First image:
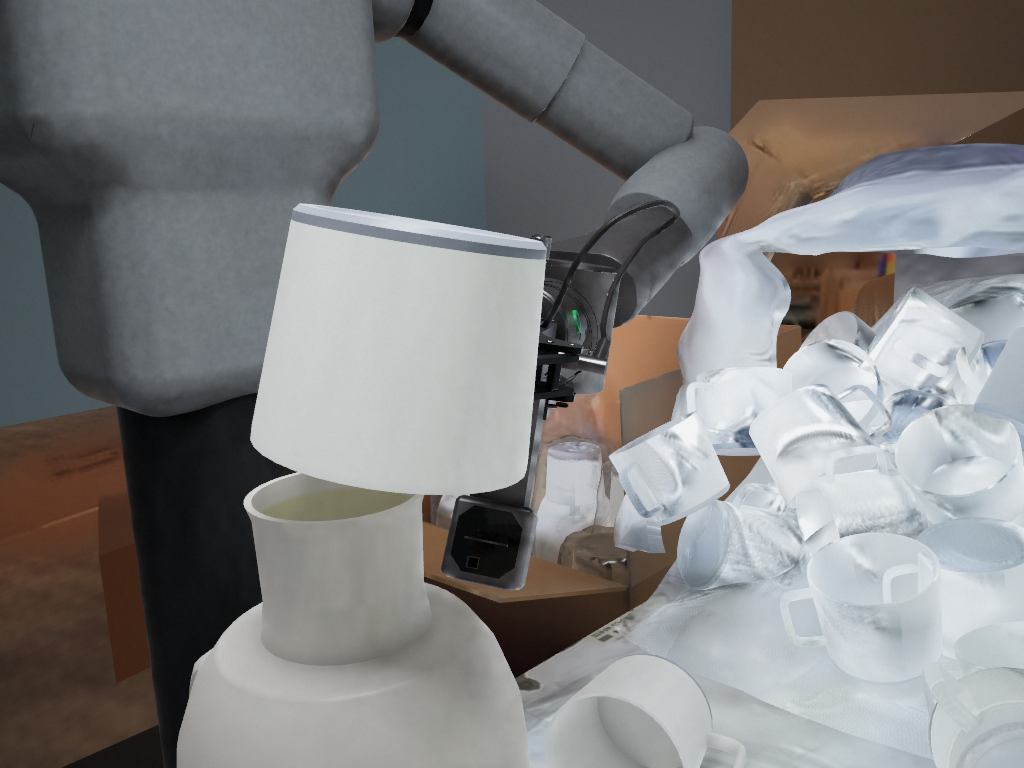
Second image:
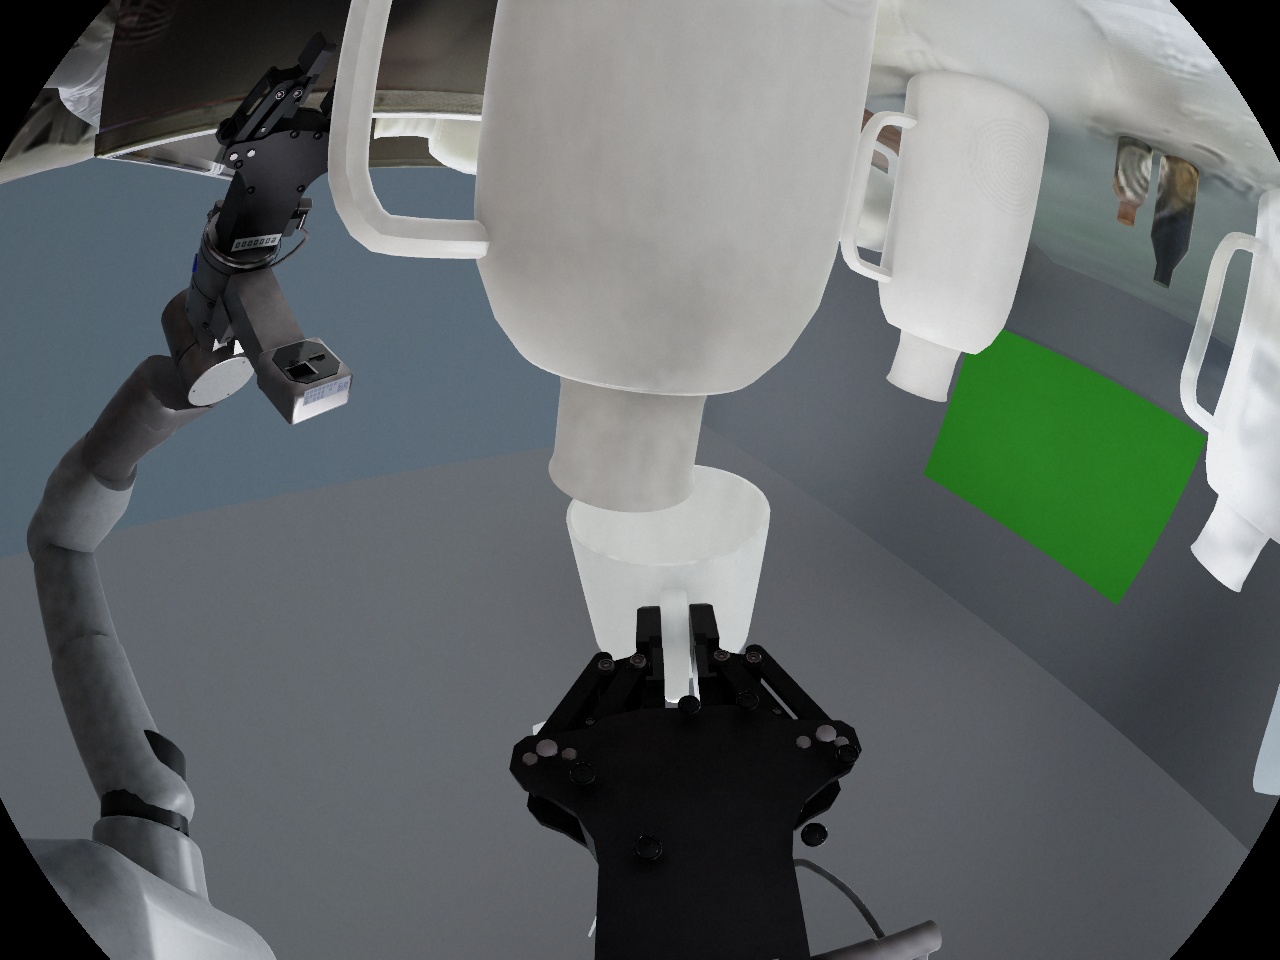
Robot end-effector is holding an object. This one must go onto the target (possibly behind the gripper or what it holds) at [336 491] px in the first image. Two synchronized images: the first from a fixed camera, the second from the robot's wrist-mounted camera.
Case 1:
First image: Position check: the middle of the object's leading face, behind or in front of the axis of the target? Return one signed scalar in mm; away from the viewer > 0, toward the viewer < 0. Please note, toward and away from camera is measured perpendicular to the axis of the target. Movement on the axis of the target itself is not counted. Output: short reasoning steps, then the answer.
The first image: leading end at (391, 448), target at (336, 491)
The second image: leading end at (668, 505), target at (622, 470)
Let g be the gap along the axis, d the offset away from the first image's camera, and s the offset to the right in the first image
s ≈ 19.4 mm
In the first image it looks 12.3 mm out along the axis: 0.95 g + 0.31 d - 0.01 s = 12.3
In the second image it looks 22.2 mm across the axis (right is positive): -0.35 d + 0.94 s = 22.2
Solving: g = 16.8 mm, d = -11.3 mm
Final answer: -11.3
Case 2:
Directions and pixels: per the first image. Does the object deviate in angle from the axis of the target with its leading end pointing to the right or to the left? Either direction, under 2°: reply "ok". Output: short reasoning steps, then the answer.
Leading end at (391, 448)
50 mm back along its center line: (412, 300)
If it were straight, that would be at (381, 299)
The difference has a component of 30.5 px to the right
At about 3.12 px/mm, that's 30.5 / 3.12 = 9.8 mm
Its tail end leans asin(9.8 / 50) = 11° that way, so its leading end points to the left
Final answer: left
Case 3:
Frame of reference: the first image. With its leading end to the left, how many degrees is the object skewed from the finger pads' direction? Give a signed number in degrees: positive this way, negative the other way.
0
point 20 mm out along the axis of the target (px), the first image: (331, 435)
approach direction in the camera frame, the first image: [0.04, 0.98, 0.21]
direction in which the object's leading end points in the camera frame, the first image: [-0.16, 0.97, 0.18]
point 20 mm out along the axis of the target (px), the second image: (617, 510)
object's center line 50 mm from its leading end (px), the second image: (670, 592)
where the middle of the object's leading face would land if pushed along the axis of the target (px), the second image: (674, 473)
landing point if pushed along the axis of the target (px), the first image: (394, 497)
